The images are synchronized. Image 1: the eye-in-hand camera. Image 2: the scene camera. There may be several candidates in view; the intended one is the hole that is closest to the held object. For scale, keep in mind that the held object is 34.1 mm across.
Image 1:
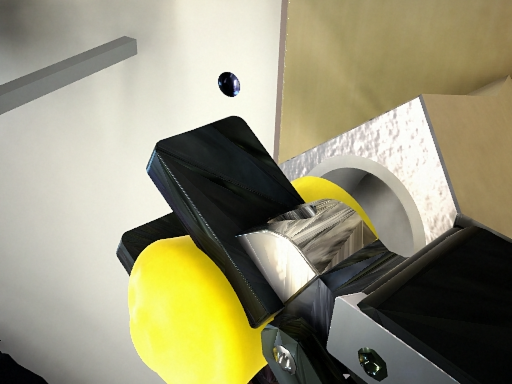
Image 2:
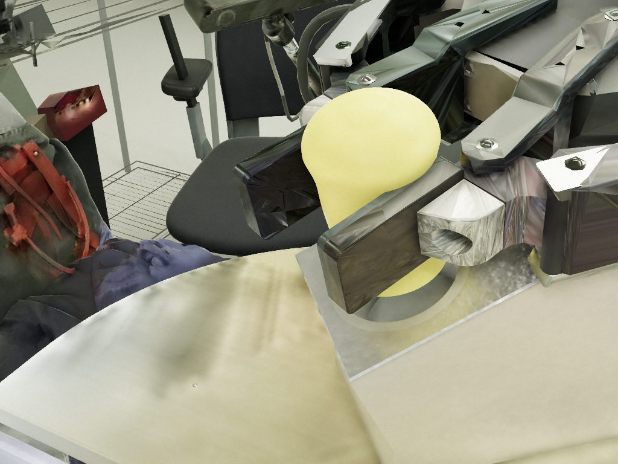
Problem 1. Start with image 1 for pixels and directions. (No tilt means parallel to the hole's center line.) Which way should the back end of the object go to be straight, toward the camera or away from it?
Toward the camera, by 8°.
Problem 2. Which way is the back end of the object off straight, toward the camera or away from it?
Away from the camera, by 8°.
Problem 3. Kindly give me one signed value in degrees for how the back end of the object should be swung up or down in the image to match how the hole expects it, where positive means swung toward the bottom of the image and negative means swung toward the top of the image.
-11°
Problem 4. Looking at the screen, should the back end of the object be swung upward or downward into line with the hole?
upward
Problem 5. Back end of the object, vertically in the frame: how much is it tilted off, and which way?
11°, down
